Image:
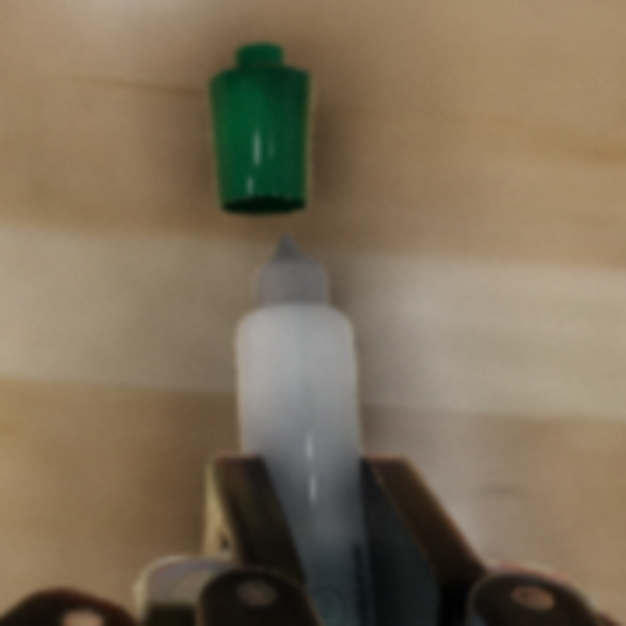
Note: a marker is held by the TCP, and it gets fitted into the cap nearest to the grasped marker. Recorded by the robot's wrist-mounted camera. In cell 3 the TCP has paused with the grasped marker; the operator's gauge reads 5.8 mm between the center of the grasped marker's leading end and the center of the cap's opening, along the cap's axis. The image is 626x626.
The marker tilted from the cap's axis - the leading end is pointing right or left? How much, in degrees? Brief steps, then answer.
Leading end at [286, 234]
50 mm back along its center line: [308, 551]
If it were straight, that would be at [295, 556]
The difference has a component of 11.8 px right
At about 6.95 px/mm, that's 11.8 / 6.95 = 1.7 mm
Its back end leans asin(1.7 / 50) = 2° that way, so its leading end points left
=> left, 2°

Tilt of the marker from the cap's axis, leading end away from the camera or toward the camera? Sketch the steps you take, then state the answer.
If it were straight, the marker would be seen about 78° from end-on
It's seen about 64° from end-on
Its back end leans 78 - 64 = 14° toward the camera, so its leading end points away from the camera
=> away

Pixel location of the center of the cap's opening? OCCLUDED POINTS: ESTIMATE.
[262, 206]

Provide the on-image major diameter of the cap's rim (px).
83 px

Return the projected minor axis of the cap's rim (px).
18 px

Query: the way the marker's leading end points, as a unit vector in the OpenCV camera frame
[0.02, -0.89, 0.45]

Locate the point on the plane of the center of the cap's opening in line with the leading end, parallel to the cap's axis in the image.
[285, 198]
